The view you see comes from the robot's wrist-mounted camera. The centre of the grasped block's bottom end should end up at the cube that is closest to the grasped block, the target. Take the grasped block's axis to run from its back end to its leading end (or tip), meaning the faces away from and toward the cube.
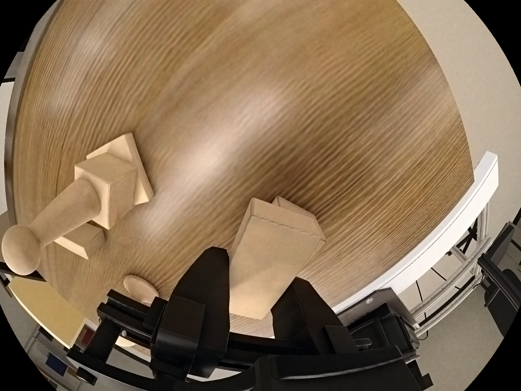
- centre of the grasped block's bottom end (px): [257, 260]
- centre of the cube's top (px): [290, 252]
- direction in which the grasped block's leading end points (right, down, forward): [-0.02, -0.40, 0.92]
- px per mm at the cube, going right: 1.8
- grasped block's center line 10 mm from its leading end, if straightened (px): [257, 275]
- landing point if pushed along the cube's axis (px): [257, 246]
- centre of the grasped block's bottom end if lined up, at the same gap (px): [293, 265]

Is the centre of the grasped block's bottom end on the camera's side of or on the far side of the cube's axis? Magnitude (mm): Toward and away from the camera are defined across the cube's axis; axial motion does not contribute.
camera's side, 6.3 mm

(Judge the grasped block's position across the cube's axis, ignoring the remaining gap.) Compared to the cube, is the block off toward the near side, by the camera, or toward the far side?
Toward the near side, 6.3 mm.

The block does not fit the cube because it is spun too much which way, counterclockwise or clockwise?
counterclockwise

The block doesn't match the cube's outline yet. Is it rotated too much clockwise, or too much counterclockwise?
It's rotated too much counterclockwise.

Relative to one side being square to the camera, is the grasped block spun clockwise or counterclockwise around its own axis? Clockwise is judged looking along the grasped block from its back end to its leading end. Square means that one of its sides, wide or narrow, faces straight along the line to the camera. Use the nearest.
clockwise
